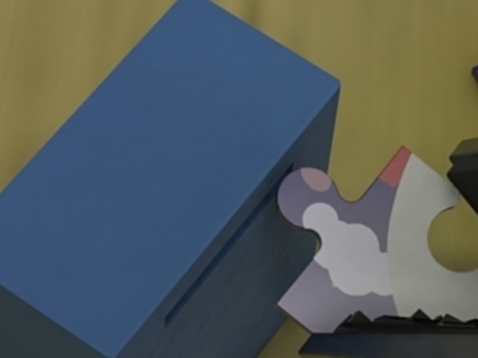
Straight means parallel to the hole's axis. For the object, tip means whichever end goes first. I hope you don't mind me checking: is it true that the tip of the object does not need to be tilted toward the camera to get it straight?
Yes
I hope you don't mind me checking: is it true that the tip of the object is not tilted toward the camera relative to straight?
No
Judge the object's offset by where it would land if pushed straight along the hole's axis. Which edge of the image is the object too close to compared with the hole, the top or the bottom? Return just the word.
top
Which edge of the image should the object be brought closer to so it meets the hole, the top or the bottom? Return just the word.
bottom
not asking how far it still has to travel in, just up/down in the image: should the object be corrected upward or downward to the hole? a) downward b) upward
a
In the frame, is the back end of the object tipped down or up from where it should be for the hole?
down
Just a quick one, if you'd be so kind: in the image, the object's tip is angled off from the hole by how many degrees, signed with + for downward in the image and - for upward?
-6°
